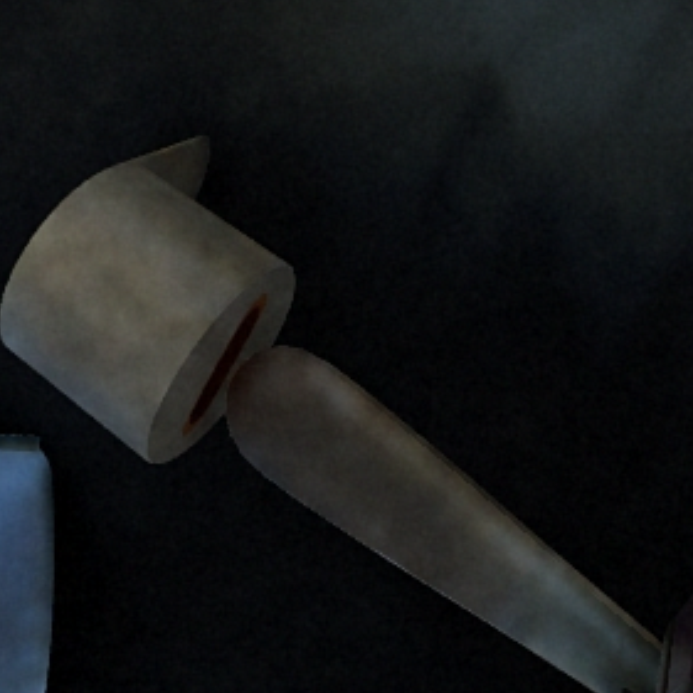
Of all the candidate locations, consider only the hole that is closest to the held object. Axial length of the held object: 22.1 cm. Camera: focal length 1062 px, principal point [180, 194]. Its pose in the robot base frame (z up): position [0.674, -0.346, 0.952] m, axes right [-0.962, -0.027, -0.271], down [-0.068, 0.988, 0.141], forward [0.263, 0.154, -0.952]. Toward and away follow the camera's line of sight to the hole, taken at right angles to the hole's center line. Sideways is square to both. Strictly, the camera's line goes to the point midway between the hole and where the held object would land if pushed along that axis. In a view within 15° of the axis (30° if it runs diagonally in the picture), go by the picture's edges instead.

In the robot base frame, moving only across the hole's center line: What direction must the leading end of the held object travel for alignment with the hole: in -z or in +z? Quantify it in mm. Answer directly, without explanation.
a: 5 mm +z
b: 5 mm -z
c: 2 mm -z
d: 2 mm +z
a

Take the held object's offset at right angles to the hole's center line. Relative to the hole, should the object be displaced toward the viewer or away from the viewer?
Toward the viewer

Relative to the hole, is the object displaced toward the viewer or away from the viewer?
Away from the viewer

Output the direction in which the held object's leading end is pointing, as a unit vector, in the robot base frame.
[0.87, -0.43, -0.25]

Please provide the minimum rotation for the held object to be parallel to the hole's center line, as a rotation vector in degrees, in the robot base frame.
[0, -1, 0]

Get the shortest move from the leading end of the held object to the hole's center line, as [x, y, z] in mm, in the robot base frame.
[0.1, -2.4, 4.7]

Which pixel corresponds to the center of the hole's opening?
[224, 365]

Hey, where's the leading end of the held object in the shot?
[234, 373]

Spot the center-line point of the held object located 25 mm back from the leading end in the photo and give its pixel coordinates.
[364, 471]

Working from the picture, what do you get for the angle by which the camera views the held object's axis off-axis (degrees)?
74

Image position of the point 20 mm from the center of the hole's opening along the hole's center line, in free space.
[330, 444]

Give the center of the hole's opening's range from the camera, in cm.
16.6 cm

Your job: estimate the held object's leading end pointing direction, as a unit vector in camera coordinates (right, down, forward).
[-0.76, -0.52, 0.40]

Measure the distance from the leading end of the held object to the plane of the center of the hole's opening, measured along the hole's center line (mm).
1

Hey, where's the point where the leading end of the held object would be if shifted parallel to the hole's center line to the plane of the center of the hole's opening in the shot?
[231, 371]

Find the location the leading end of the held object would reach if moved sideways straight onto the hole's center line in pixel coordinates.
[227, 367]

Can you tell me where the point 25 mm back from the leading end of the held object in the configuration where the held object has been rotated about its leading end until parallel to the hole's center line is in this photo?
[365, 471]
